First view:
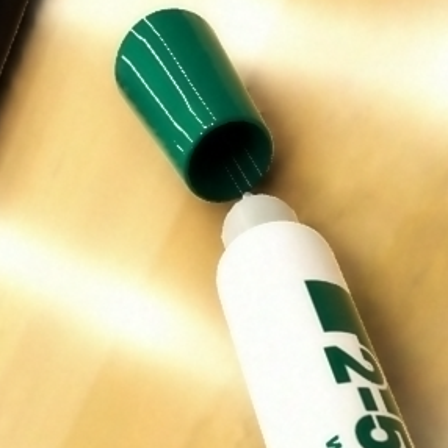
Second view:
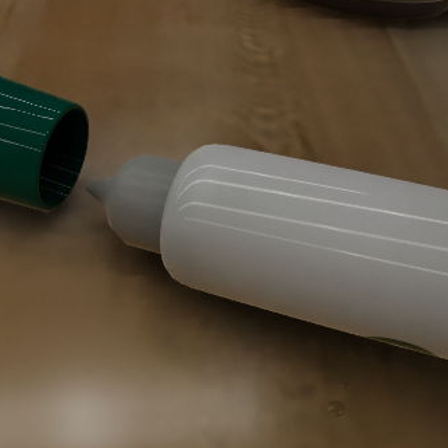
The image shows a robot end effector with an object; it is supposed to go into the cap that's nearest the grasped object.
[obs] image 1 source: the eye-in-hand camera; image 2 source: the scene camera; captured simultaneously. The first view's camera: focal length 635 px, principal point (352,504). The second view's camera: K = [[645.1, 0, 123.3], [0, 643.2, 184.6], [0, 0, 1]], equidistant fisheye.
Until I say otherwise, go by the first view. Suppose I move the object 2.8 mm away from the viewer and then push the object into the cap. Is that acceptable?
Not yet. That move goes the wrong way. Tilt the object's rear end 9° to the right and 9° away from the viewer, pivoting on its leading end. Move the object 2.8 mm toward the viewer. Then push it straight in.
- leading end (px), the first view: (247,194)
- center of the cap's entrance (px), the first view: (230,162)
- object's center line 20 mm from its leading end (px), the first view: (282,290)
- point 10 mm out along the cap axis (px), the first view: (260,209)
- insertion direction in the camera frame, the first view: [-0.49, -0.83, 0.25]
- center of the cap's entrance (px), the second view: (64,158)
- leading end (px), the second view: (88,186)
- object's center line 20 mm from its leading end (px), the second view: (227,220)
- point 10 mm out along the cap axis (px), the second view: (133,179)
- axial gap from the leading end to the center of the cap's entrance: 4.1 mm
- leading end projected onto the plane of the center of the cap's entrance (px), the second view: (61,177)
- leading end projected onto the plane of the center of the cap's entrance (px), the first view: (235,176)
